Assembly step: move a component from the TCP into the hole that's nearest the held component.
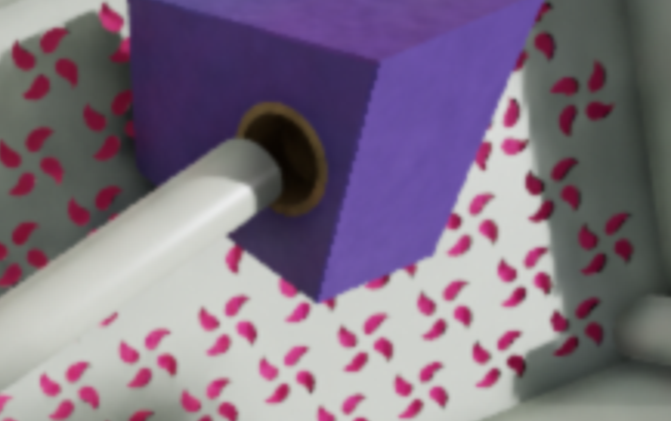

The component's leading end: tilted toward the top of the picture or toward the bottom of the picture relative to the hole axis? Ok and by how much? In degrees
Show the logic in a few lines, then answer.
Leading end at (247, 172)
50 mm back along its center line: (71, 295)
If it were straight, that would be at (46, 258)
The difference has a component of 43.0 px toward the bottom of the picture
At about 4.35 px/mm, that's 43.0 / 4.35 = 9.9 mm
Its rear end leans asin(9.9 / 50) = 11° that way, so its leading end points toward the top of the picture
=> up, 11 degrees

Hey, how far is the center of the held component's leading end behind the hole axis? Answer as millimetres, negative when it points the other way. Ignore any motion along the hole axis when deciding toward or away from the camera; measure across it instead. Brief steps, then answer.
Leading end at (247, 172), hole at (276, 160)
Gap along the axis ≈ 5.0 mm
Pushed straight in, it lands at (267, 163)
Its miss has a component of 9.5 px away from the viewer
Scale that way ≈ 3.09 px/mm
Offset = 9.5 / 3.09 = 3.1 mm
=> +3.1

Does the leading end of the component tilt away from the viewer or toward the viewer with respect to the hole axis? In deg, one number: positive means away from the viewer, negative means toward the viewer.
+4
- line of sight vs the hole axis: 55 degrees
